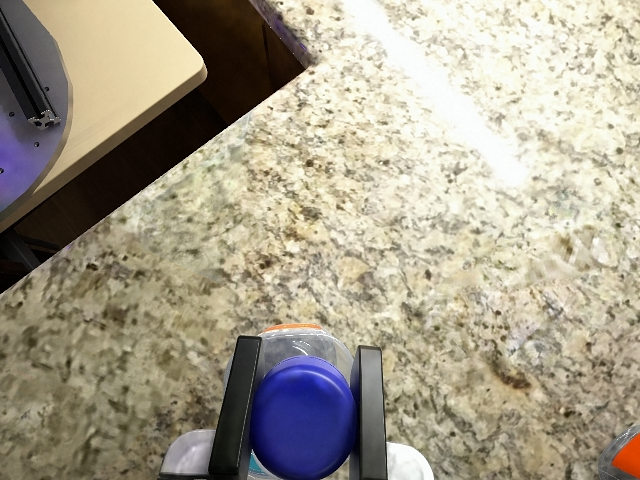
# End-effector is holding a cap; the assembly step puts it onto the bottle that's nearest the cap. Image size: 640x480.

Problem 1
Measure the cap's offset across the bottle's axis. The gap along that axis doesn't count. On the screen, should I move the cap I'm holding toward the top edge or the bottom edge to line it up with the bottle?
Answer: bottom
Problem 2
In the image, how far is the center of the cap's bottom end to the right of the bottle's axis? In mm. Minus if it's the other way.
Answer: +5.1
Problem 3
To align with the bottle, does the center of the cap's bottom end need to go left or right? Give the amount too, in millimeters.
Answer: left, 5.1 mm
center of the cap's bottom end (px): [304, 405]
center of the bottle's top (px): [288, 439]
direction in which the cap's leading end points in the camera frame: [-0.02, 0.17, 0.99]
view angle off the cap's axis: 13°
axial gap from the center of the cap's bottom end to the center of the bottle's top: 7.1 mm
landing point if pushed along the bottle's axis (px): [303, 400]
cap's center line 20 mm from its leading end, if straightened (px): [304, 423]
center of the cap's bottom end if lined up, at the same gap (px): [287, 446]
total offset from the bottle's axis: 13.3 mm
